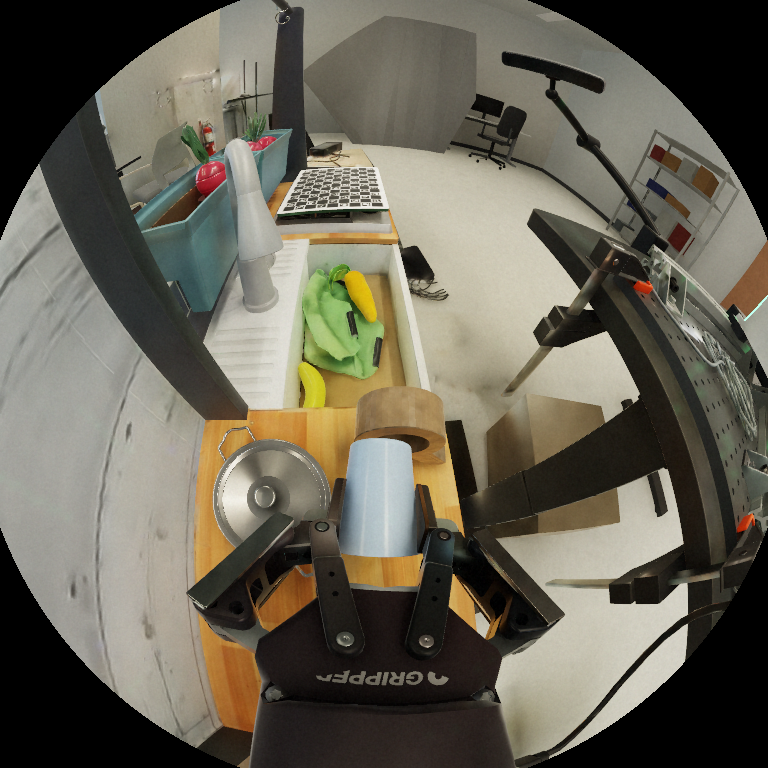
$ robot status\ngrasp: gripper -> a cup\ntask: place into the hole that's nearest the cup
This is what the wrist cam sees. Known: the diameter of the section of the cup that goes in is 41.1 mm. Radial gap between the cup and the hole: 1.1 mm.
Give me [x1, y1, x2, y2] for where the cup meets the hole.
[220, 310, 460, 550]
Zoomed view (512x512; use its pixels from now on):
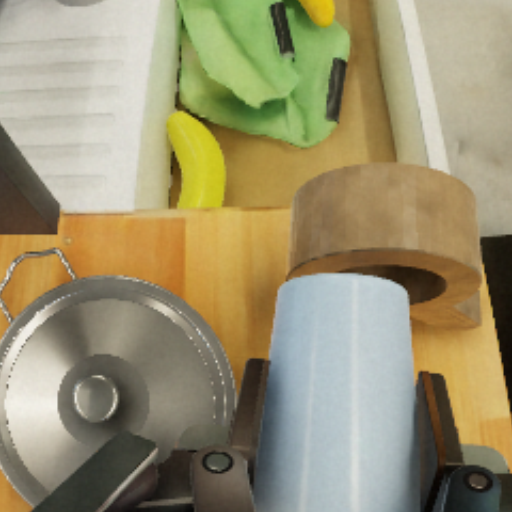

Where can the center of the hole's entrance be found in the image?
(384, 288)

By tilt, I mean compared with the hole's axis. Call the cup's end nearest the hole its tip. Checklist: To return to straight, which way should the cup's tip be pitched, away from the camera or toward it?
The tip should be pitched 3° away from the camera.

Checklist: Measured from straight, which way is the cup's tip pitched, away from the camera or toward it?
The tip is pitched 3° toward the camera.

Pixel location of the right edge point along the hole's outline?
(447, 288)

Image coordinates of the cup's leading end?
(342, 291)

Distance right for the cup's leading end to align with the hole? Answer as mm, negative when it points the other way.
13.1

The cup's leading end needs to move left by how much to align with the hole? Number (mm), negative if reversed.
-13.1

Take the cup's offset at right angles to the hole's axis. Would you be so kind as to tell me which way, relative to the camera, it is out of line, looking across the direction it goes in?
Toward the camera

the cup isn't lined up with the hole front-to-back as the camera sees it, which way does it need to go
back, away from the camera

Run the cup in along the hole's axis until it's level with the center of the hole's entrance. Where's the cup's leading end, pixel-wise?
(344, 256)

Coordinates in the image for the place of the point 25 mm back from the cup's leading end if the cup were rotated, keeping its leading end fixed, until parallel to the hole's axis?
(340, 375)

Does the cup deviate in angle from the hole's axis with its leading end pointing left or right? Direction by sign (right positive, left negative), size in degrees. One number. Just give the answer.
0

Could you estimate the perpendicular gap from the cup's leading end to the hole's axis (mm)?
31.3
